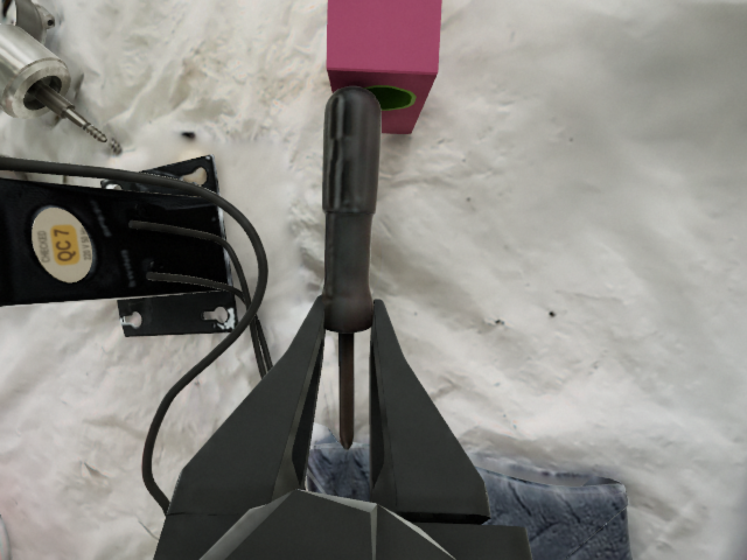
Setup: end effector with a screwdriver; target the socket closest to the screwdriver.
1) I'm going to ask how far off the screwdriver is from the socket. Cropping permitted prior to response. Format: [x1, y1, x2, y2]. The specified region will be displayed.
[140, 0, 530, 390]
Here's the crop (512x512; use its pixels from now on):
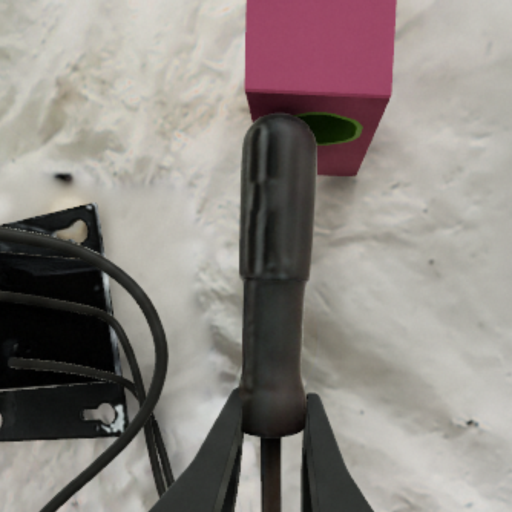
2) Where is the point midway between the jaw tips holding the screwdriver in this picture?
(275, 402)
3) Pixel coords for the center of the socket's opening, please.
(318, 130)
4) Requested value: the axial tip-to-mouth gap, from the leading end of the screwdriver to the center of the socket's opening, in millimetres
2.1 mm
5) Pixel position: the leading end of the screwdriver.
(281, 118)
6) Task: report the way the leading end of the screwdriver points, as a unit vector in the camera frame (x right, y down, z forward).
[0.04, -0.99, -0.14]
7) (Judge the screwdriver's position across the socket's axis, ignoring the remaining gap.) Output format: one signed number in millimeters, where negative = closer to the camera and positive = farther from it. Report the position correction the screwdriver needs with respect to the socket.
12.8
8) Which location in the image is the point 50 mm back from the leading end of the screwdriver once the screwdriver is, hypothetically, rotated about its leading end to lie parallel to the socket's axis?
(275, 309)
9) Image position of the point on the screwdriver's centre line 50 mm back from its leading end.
(276, 309)
